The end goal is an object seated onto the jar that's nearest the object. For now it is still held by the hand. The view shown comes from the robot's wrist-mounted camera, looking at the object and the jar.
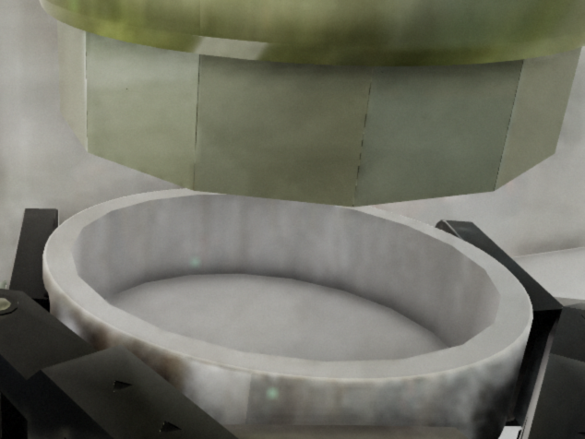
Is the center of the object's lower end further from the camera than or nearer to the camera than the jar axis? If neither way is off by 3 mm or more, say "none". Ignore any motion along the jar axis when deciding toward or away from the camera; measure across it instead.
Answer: none
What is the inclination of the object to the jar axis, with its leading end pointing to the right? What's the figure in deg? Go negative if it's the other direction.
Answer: 1
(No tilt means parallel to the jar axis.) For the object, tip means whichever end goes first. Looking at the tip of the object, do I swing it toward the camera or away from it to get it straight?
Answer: Toward
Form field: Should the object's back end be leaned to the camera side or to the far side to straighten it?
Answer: The back end should be leaned 6° to the far side.
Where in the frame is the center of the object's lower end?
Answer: (278, 258)
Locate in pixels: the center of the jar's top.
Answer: (295, 113)
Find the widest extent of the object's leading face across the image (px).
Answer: 495 px
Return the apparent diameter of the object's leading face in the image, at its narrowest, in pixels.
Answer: 182 px
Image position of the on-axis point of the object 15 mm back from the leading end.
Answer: (267, 342)
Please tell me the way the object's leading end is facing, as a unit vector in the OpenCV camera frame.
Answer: [0.05, -0.92, -0.39]
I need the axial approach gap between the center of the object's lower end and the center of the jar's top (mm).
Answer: 23.8 mm
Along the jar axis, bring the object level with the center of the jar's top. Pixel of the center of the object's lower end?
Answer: (294, 113)
